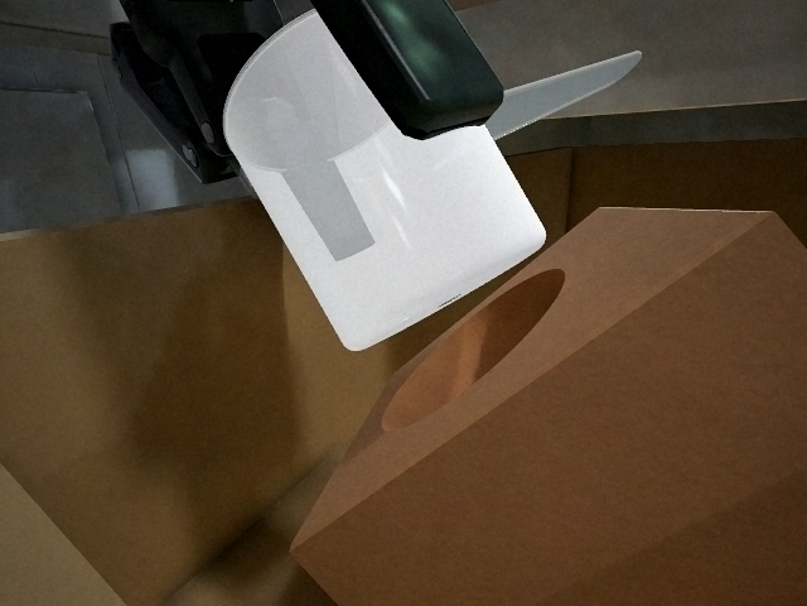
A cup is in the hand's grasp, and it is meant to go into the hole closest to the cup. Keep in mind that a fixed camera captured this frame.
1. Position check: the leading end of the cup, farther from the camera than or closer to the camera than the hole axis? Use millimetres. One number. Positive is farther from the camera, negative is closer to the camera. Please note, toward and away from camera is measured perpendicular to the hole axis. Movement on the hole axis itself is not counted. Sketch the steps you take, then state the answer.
Leading end at (449, 301), hole at (467, 345)
Gap along the axis ≈ 9.4 mm
Pushed straight in, it lands at (480, 337)
Its miss has a component of 2.1 px closer to the camera
Scale that way ≈ 1.05 px/mm
Offset = 2.1 / 1.05 = 2.0 mm
So: -2.0
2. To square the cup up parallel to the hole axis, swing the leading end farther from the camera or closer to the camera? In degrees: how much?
Farther, 8 degrees
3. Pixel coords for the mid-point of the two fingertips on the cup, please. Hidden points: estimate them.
(399, 209)
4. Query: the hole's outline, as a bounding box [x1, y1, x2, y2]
[381, 268, 565, 430]
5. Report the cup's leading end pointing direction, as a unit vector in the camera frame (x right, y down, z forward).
[0.49, 0.87, -0.09]
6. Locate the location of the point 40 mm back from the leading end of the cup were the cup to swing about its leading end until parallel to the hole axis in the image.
(314, 149)
